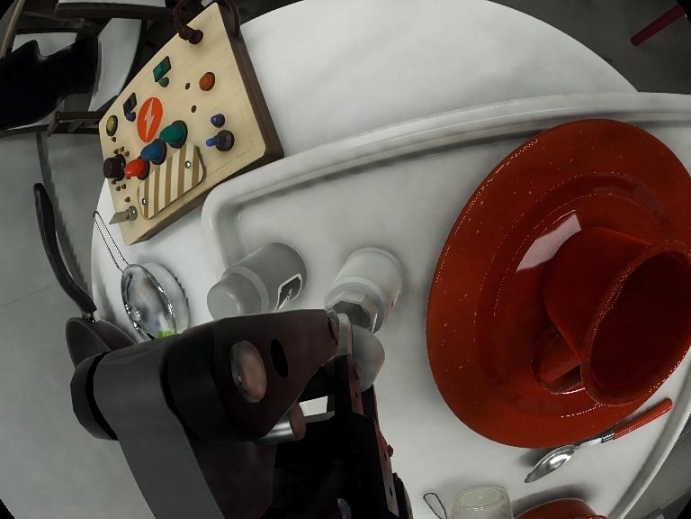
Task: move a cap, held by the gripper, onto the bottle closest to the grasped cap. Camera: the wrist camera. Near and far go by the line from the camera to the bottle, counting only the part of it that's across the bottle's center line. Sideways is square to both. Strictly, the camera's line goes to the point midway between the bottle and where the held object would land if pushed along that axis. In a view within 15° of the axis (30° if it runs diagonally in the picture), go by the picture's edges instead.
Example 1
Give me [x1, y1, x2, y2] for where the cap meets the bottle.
[300, 270, 430, 400]
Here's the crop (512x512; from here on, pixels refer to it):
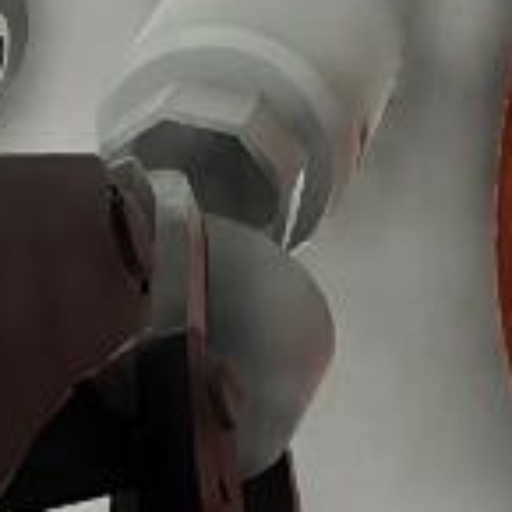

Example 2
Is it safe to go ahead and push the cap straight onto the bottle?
Not yet. Swing the cap's tail end 6° closer to the camera, pivoting on its leading end. Shift the cap 7.9 mm left and 8.0 mm closer to the camera. Then slide it straight on.

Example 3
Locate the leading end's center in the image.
(201,323)

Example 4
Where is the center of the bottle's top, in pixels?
(188,205)

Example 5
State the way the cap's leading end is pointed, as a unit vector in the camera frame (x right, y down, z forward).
[0.30, -0.35, 0.89]

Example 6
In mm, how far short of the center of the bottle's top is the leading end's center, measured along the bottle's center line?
9.6 mm

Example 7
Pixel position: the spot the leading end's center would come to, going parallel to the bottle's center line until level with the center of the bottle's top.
(220,282)
